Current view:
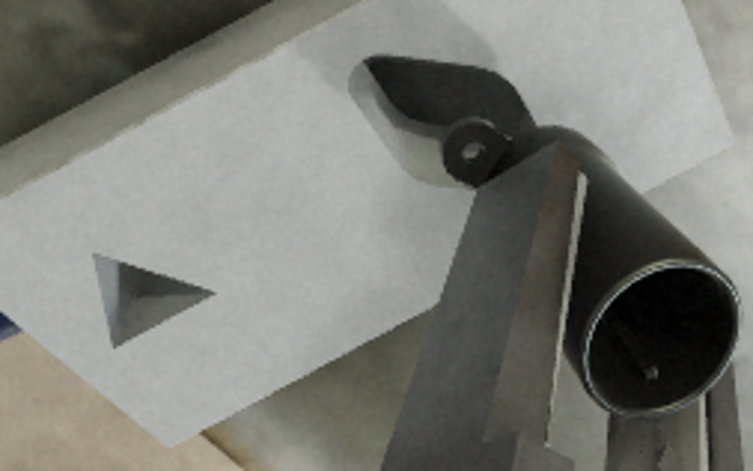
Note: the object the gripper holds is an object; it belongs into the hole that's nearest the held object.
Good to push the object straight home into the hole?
Not yet. Swing the object's tail end 7° left and 7° farther from the camera, pivoting on its leading end. Shift the object 1.05 cm left and 0.73 cm closer to the camera. Then guide it straight in.

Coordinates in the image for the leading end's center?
x=543, y=191

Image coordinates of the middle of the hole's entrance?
x=458, y=128

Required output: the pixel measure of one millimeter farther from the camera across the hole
4.7

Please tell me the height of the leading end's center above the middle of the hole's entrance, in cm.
1.82

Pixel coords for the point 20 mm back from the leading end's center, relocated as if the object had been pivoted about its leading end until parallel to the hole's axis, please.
x=574, y=264

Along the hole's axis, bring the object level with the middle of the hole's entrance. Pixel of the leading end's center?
x=521, y=141
